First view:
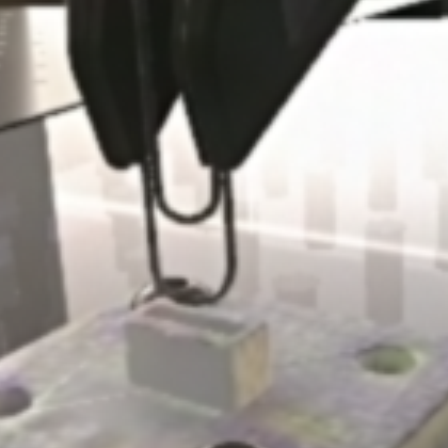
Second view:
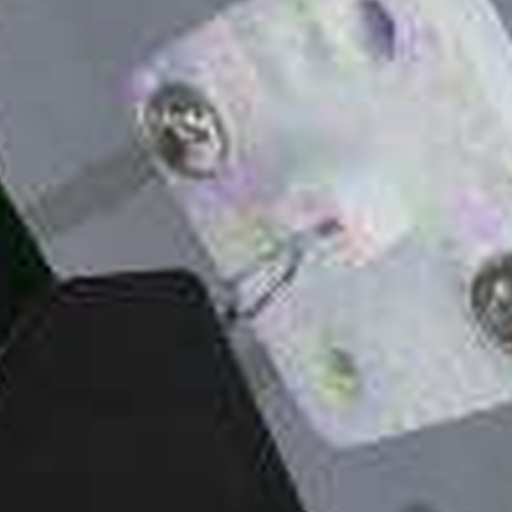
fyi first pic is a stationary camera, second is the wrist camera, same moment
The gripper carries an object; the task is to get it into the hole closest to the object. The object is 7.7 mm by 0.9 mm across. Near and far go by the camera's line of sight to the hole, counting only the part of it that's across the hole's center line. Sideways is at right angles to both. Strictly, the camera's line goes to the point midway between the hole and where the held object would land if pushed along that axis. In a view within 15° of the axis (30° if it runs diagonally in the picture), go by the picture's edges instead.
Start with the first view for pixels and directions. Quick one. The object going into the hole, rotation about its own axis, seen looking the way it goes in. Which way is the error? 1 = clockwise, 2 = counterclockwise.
2
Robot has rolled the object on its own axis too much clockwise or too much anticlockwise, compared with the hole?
anticlockwise
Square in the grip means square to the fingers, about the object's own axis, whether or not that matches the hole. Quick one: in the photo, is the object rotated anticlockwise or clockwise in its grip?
It's rotated anticlockwise in its grip.
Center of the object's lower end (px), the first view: (195,307)
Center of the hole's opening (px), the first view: (192,319)
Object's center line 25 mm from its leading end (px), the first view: (173,20)
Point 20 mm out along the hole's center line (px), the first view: (176,95)
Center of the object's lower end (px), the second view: (301,256)
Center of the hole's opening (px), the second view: (303,244)
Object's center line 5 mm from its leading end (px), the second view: (261,284)
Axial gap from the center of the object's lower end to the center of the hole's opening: 1 mm
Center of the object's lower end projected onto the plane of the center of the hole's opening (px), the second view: (308,251)
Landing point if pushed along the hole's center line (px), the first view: (196,316)
